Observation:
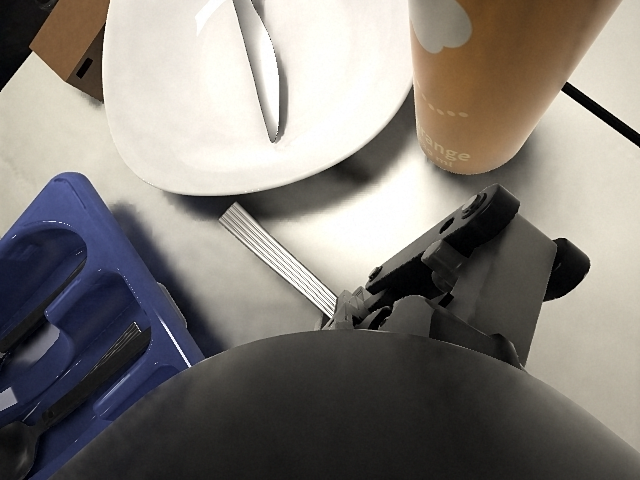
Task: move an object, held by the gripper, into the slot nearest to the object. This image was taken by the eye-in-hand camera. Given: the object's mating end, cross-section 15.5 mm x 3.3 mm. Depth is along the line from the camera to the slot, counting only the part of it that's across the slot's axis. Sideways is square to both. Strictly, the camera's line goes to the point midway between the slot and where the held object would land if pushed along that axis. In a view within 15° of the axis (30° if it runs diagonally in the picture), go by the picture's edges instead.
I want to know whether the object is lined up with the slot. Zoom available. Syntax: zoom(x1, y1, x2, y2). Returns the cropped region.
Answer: zoom(10, 0, 370, 360)
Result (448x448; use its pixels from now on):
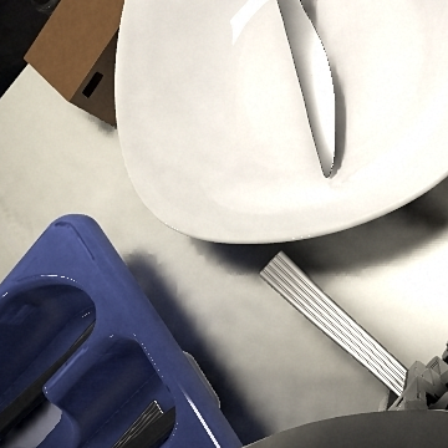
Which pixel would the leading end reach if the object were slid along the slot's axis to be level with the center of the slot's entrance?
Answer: (76,81)
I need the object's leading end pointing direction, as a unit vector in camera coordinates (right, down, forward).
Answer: [-0.71, -0.60, 0.36]
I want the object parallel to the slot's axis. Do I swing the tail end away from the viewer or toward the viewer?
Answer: Away
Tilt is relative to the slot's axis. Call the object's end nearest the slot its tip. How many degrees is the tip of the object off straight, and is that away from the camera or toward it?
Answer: 3°, away from the camera
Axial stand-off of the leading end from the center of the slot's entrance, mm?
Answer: 177.6 mm
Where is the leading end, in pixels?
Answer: (269,262)
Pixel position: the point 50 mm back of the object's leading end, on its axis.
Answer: (343,330)
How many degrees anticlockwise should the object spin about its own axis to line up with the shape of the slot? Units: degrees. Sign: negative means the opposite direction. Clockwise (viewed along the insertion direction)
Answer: 12
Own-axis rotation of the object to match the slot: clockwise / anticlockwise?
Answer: Anticlockwise
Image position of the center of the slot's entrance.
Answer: (92,84)
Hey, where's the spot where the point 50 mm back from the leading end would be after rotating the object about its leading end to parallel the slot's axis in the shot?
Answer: (344,332)
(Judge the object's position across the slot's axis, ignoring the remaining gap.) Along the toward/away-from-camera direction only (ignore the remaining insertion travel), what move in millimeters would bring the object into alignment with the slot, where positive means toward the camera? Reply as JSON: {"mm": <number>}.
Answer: {"mm": -6.8}
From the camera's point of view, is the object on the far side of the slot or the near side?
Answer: The near side
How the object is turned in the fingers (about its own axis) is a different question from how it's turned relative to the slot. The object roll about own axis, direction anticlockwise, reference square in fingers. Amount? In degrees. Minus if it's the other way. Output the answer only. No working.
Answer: -12
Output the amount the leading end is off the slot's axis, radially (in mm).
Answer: 8.4 mm
